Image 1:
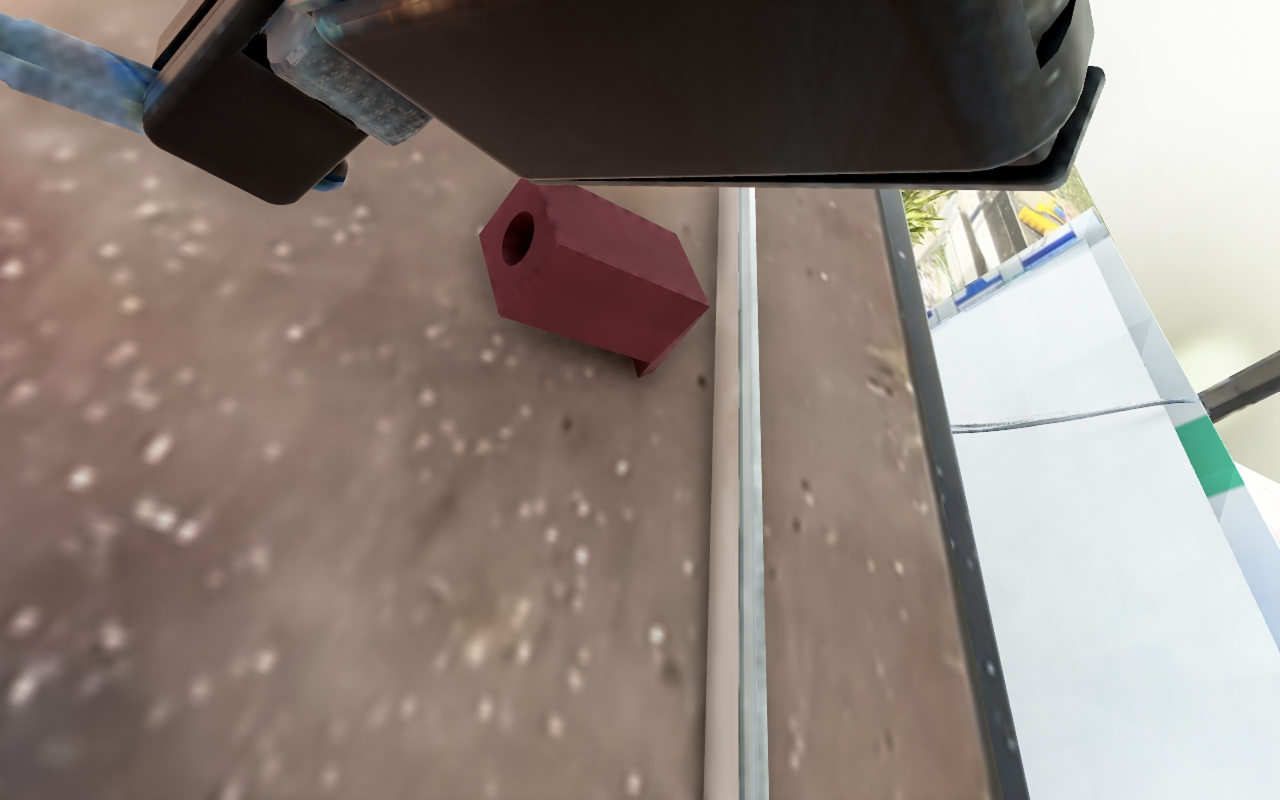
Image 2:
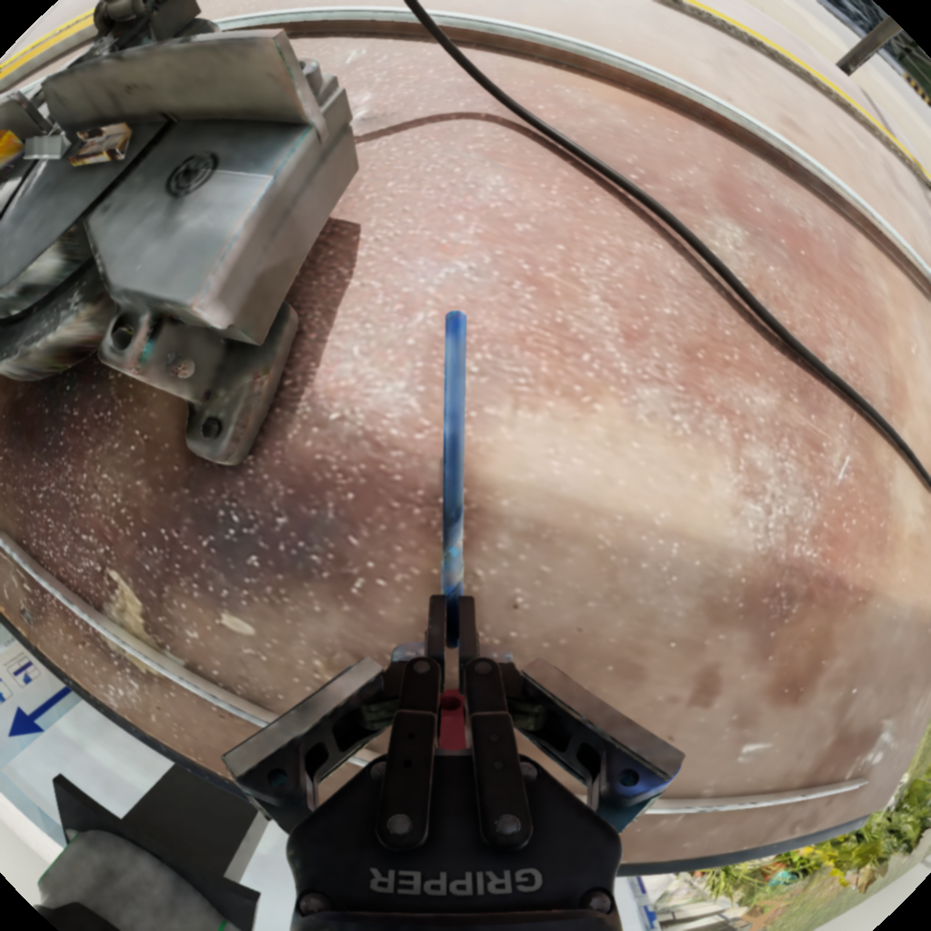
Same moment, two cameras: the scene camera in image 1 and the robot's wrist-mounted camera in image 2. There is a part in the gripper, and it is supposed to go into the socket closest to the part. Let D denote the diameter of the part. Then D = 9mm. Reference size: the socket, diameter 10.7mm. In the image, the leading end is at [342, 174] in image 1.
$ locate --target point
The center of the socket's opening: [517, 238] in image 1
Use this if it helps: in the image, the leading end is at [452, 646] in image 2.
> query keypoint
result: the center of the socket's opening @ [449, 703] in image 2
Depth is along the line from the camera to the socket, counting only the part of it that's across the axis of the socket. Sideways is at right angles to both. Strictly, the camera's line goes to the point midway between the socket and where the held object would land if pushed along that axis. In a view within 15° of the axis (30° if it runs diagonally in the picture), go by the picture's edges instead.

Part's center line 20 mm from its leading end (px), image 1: [204, 123]
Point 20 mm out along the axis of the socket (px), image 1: [420, 199]
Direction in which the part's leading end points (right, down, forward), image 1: [0.74, 0.18, 0.65]
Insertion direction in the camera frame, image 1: [0.73, 0.19, 0.66]
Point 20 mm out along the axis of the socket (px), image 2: [450, 671]
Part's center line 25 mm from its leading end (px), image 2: [452, 597]
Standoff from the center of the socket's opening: 33 mm
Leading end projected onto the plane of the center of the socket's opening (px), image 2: [451, 700]
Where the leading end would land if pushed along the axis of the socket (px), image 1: [511, 241]

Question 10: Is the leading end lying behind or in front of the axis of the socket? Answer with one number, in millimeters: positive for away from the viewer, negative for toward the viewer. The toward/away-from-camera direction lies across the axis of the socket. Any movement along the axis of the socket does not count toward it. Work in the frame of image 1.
2

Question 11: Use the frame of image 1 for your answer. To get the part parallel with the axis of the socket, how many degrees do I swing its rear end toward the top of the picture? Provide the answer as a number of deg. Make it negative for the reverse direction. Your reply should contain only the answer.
1

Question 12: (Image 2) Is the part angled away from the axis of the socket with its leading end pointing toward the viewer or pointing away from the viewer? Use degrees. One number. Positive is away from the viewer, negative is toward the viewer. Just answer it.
-1
